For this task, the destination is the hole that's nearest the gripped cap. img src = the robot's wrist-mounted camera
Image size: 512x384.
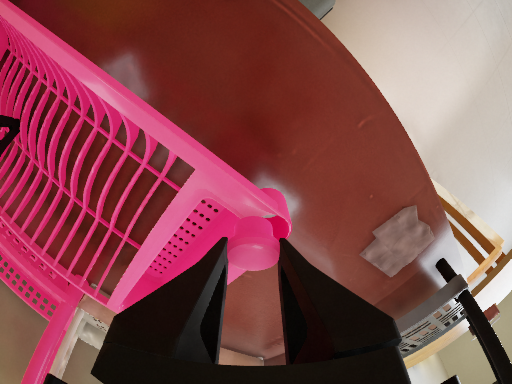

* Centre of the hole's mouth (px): (270, 230)
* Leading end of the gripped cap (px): (253, 228)
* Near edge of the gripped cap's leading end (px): (251, 216)
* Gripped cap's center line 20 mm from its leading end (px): (253, 258)
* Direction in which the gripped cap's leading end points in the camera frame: [-0.01, -0.66, 0.76]
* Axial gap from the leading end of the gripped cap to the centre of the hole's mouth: 7.0 mm
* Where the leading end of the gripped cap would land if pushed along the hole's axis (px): (253, 221)
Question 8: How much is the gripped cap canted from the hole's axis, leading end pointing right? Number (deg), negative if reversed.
1
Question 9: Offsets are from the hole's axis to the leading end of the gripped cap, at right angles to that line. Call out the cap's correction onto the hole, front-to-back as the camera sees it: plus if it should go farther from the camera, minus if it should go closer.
+7.4 mm
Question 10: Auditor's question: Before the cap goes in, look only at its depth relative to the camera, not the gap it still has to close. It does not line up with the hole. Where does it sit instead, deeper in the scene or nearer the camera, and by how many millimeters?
Nearer the camera, 7.4 mm
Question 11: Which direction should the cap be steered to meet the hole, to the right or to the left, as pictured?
It should be steered to the right.
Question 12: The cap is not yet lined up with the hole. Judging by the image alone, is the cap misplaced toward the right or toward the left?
Toward the left
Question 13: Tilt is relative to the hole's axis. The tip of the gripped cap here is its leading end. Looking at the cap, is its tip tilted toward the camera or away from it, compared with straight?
toward
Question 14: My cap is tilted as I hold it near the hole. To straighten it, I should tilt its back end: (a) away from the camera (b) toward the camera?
b
